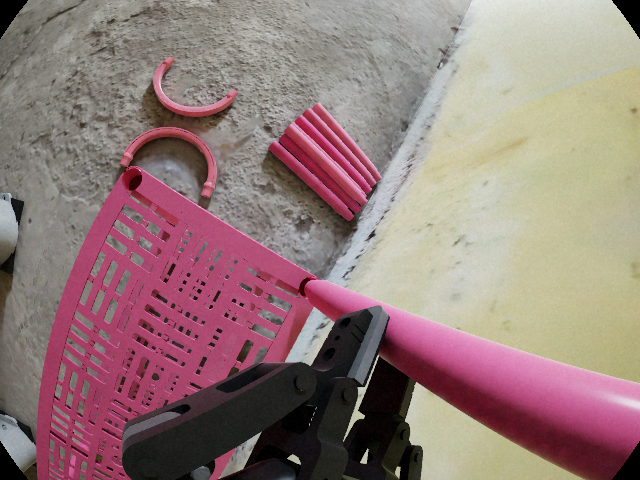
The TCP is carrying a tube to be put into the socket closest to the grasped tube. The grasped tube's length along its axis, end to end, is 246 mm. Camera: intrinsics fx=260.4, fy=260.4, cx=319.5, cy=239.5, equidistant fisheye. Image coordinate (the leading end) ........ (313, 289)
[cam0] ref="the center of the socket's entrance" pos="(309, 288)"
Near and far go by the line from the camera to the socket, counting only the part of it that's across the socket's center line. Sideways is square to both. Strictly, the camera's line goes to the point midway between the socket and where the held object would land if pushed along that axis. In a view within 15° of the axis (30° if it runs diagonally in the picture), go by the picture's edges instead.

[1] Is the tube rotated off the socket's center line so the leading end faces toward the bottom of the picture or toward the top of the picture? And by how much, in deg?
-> up, 4°

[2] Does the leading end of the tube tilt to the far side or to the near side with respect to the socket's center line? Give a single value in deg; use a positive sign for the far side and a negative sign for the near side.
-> 2
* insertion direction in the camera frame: [-0.37, 0.06, 0.93]

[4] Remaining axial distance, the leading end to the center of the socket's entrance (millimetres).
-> Unclear from this far: about 0 to 25 mm. A closer look would settle it.
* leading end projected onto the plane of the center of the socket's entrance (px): (310, 288)
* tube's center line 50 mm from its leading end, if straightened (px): (336, 296)
